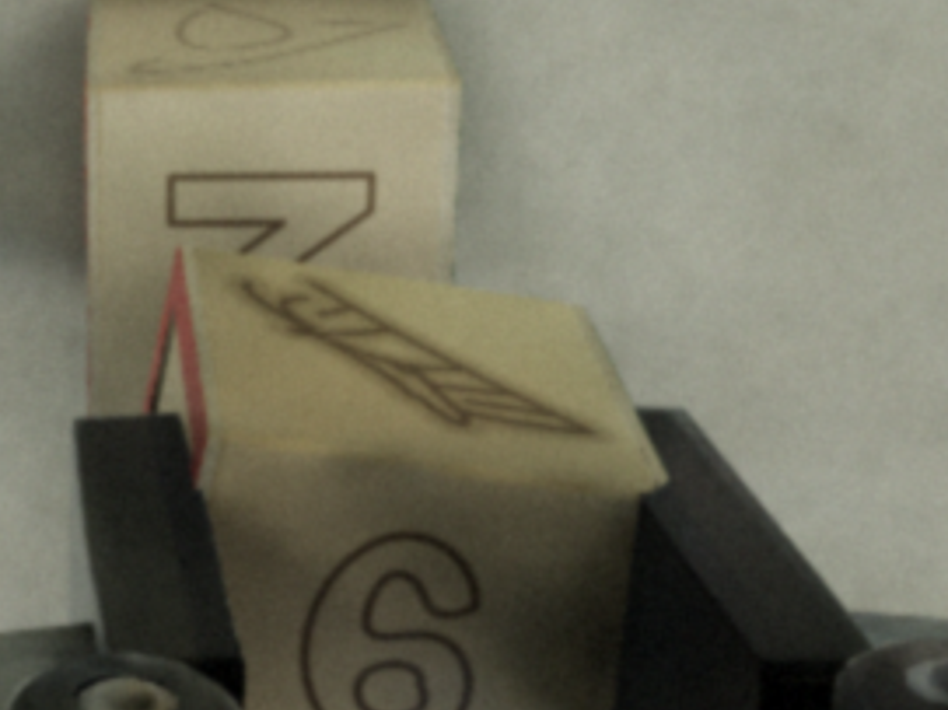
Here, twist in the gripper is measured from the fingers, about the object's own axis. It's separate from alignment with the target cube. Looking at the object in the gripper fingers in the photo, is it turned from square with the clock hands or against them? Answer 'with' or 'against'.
with
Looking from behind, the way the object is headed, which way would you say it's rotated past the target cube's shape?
Clockwise.
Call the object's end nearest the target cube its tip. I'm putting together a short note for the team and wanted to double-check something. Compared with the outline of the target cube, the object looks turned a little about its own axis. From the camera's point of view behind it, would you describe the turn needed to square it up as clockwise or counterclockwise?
Counterclockwise
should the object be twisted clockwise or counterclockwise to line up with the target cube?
counterclockwise
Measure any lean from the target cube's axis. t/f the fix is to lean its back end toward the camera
true
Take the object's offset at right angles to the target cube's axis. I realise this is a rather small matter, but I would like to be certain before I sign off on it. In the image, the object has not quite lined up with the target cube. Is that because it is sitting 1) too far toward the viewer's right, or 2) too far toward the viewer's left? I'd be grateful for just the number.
1
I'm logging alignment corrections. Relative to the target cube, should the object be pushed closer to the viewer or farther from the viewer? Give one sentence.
It should be pushed closer to the viewer.
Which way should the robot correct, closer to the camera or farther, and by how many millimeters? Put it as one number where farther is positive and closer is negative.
-8.0 mm
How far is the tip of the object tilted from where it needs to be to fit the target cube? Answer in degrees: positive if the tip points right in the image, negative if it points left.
-2°
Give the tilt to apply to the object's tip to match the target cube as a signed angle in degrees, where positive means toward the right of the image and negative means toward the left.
+2°
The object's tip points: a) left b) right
a
